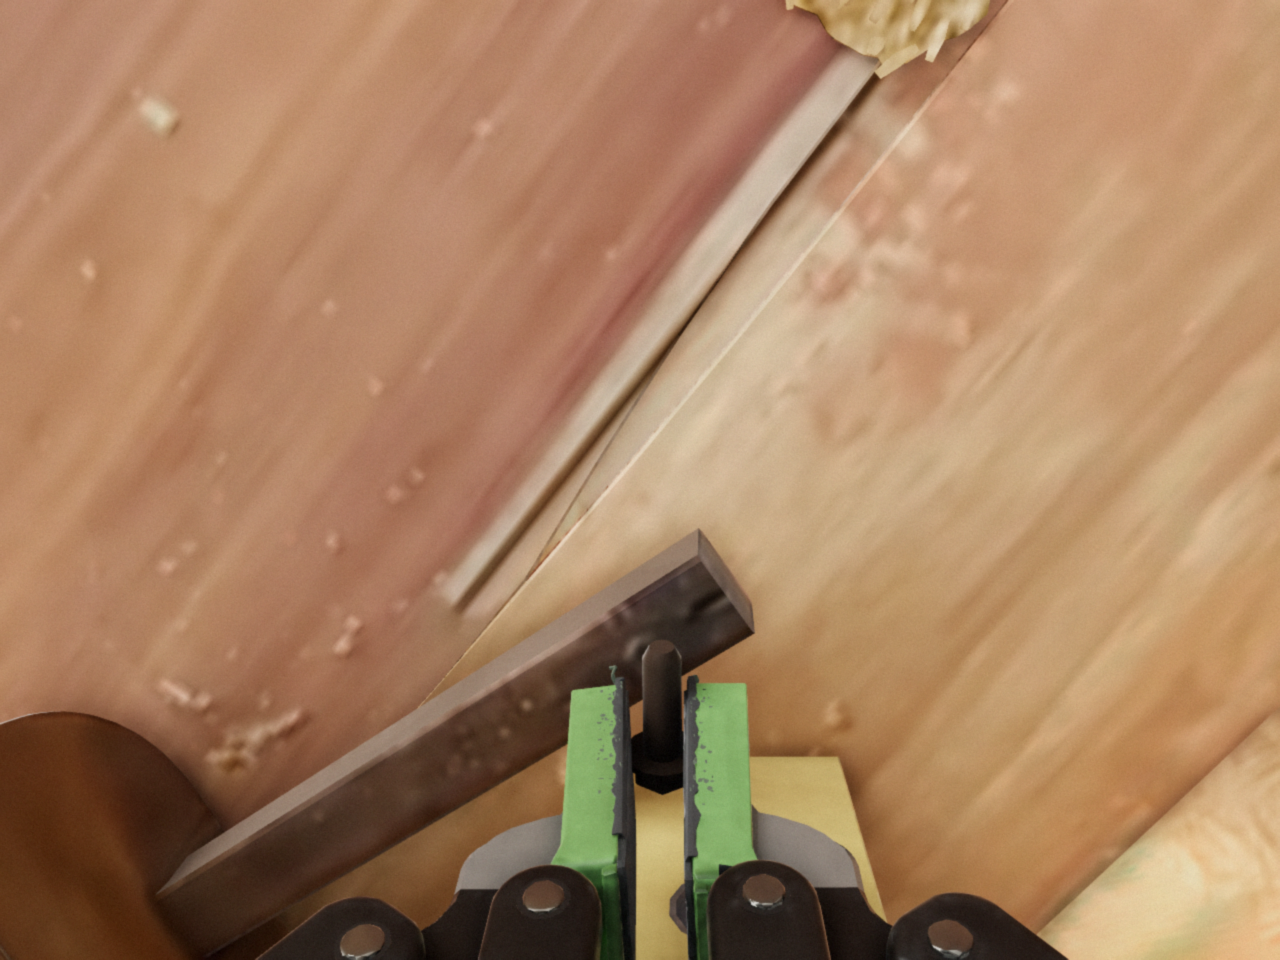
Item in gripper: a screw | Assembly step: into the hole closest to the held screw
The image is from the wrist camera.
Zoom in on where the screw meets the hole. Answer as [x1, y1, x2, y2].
[370, 370, 960, 960]
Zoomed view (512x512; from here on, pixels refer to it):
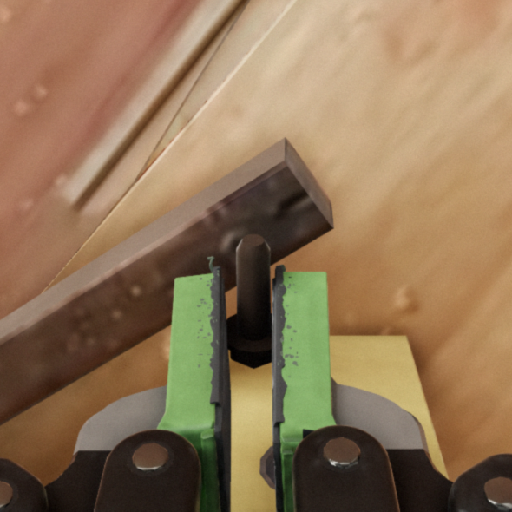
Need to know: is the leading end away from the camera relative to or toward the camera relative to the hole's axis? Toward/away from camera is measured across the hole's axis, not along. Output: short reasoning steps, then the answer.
Leading end at [254, 352], hole at [311, 466]
Gap along the axis ≈ 23.6 mm
Pushed straight in, it lands at [257, 474]
Its miss has a component of 8.0 px toward the camera
Scale that way ≈ 3.52 px/mm
Offset = 8.0 / 3.52 = 2.3 mm
Answer: toward
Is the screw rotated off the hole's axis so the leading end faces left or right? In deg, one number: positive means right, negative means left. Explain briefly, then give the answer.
Leading end at [254, 352]
20 mm back along its center line: [253, 253]
If it were straight, that would be at [251, 242]
The difference has a component of 2.0 px right
At about 6.11 px/mm, that's 2.0 / 6.11 = 0.3 mm
Its back end leans asin(0.3 / 20) = 1° that way, so its leading end points left
Answer: -1
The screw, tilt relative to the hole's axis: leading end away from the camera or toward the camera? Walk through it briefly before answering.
Leading end at [254, 352]
20 mm back along its center line: [253, 253]
If it were straight, that would be at [251, 242]
The difference has a component of 8.9 px toward the camera
At about 2.37 px/mm, that's 8.9 / 2.37 = 3.8 mm
Its back end leans asin(3.8 / 20) = 11° that way, so its leading end points away from the camera
Answer: away
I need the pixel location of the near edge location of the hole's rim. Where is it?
[313, 496]
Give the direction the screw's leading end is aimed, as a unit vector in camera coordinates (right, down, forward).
[0.02, 0.91, 0.40]
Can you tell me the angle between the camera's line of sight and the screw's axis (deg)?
50°
